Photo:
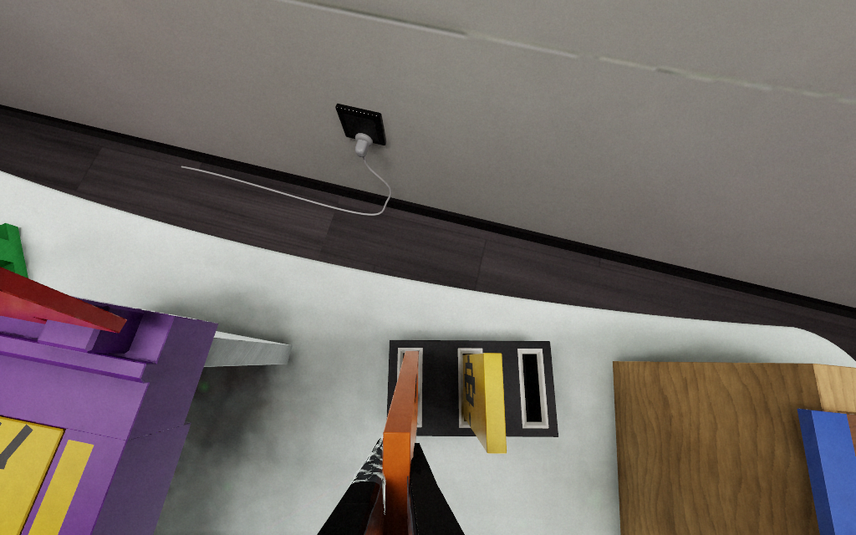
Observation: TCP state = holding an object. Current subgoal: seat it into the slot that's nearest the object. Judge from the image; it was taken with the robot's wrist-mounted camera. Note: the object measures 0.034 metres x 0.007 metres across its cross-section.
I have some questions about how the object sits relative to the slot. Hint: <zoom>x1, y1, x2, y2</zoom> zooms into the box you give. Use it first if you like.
<zoom>290, 280, 530, 520</zoom>
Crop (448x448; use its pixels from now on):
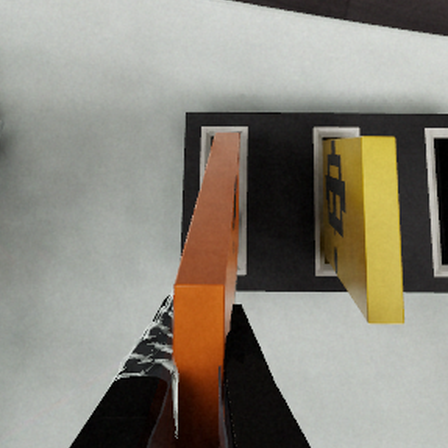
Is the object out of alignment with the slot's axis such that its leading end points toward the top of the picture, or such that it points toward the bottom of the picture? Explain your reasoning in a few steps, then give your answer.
Leading end at [226, 192]
50 mm back along its center line: [216, 272]
If it were straight, that would be at [215, 210]
The difference has a component of 63.5 px toward the bottom of the picture
At about 5.32 px/mm, that's 63.5 / 5.32 = 11.9 mm
Its back end leans asin(11.9 / 50) = 14° that way, so its leading end points toward the top of the picture
=> up
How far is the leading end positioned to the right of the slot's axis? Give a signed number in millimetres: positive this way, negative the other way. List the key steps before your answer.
Leading end at [226, 192], slot at [223, 198]
Gap along the axis ≈ 9.6 mm
Pushed straight in, it lands at [228, 190]
Its miss has a component of 4.9 px right
Scale that way ≈ 3.38 px/mm
Offset = 4.9 / 3.38 = 1.4 mm
=> 1.4
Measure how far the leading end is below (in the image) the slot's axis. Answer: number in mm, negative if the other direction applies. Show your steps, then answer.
Leading end at [226, 192], slot at [223, 198]
Gap along the axis ≈ 9.6 mm
Pushed straight in, it lands at [228, 190]
Its miss has a component of 7.8 px toward the top of the picture
Scale that way ≈ 3.57 px/mm
Offset = 7.8 / 3.57 = 2.2 mm
=> -2.2
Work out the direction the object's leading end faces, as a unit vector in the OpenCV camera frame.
[-0.01, 0.03, 1.00]
